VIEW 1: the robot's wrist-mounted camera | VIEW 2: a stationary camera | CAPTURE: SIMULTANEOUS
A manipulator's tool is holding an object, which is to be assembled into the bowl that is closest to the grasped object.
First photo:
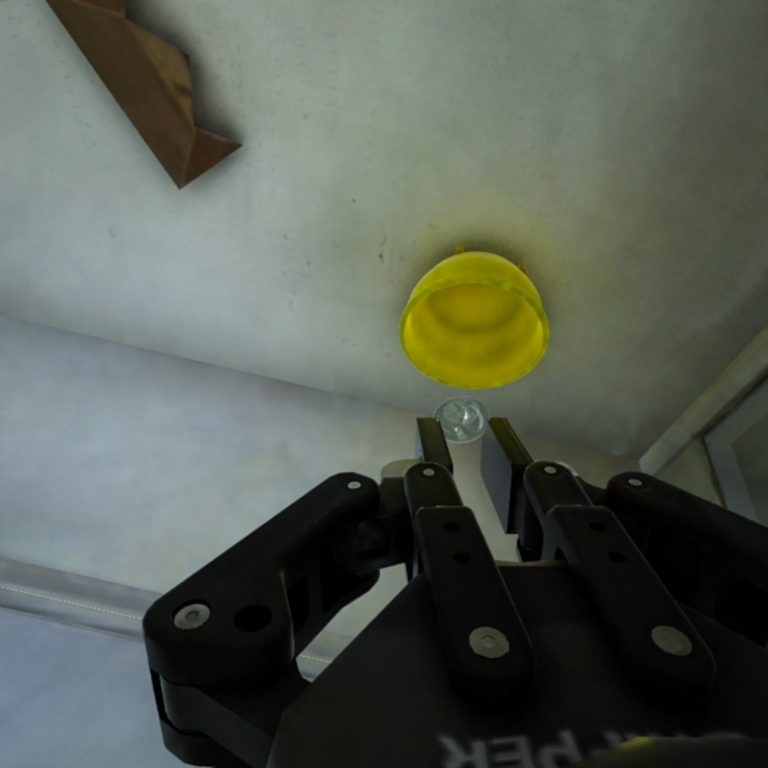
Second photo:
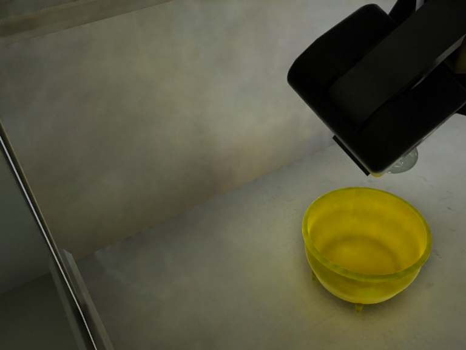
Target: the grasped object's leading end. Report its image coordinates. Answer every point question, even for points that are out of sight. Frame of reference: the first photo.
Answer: (460, 411)

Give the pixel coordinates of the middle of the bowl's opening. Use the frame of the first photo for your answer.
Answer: (471, 339)

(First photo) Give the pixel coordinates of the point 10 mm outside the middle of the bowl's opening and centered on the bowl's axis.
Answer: (470, 357)

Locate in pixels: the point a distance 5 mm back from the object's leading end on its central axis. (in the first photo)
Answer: (462, 423)

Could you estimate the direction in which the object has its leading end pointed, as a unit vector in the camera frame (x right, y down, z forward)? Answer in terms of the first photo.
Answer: [-0.01, -0.71, 0.71]

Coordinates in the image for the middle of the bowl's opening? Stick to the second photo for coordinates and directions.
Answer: (365, 227)

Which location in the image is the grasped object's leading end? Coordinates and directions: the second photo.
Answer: (391, 159)

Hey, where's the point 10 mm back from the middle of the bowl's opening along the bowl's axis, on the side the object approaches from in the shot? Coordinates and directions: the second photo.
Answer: (368, 212)

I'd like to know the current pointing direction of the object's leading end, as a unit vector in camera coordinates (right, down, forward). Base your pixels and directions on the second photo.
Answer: [0.17, 0.65, 0.74]

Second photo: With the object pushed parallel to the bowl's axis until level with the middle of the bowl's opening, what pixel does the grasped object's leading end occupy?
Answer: (377, 231)

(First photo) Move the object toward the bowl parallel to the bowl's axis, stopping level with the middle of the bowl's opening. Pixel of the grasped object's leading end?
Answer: (467, 329)

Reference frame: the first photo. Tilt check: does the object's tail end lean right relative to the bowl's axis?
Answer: yes

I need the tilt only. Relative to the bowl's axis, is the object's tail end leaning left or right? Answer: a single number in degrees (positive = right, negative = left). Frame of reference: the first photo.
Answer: +10.2

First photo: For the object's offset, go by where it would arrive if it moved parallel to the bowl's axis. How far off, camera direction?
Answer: 5.5 mm too close to the camera.
